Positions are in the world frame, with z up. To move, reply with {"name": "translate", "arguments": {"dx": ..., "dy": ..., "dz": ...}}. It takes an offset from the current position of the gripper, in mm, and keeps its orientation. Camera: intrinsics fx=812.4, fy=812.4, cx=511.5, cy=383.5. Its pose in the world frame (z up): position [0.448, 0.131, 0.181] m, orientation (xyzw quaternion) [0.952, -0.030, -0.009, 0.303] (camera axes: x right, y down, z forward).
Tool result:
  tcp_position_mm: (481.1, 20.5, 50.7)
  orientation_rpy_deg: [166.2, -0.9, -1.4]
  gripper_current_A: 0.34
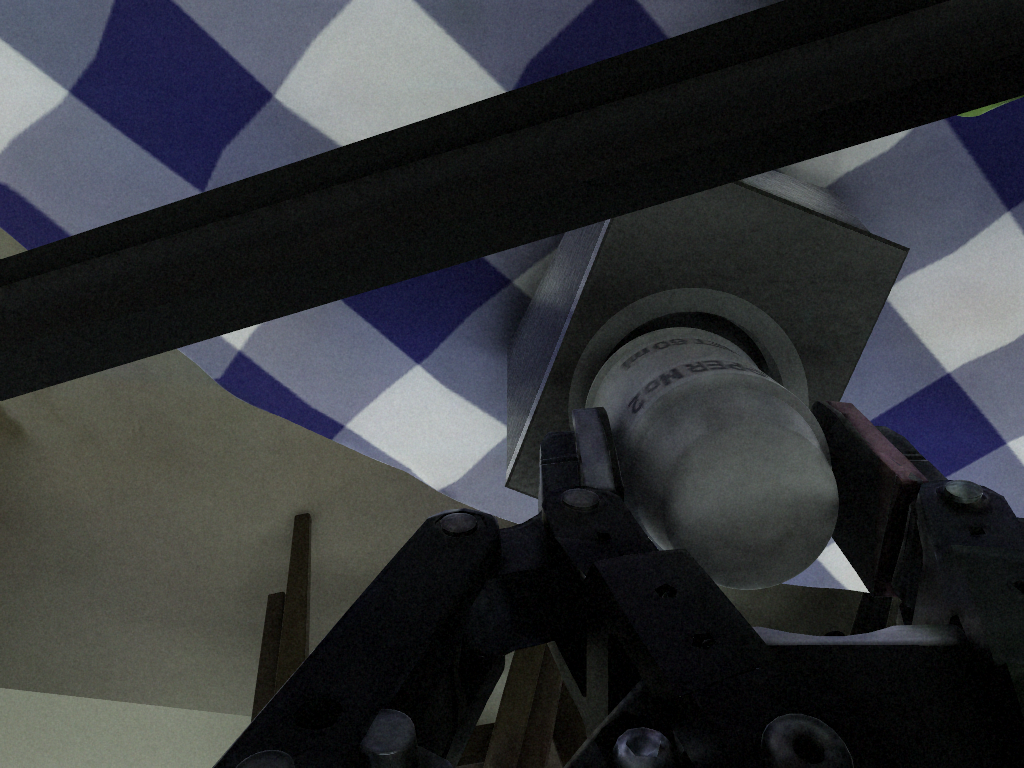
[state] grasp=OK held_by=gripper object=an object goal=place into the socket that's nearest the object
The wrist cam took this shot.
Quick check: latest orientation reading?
[166.2, -0.9, -1.4]
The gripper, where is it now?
(481.1, 20.5, 50.7)
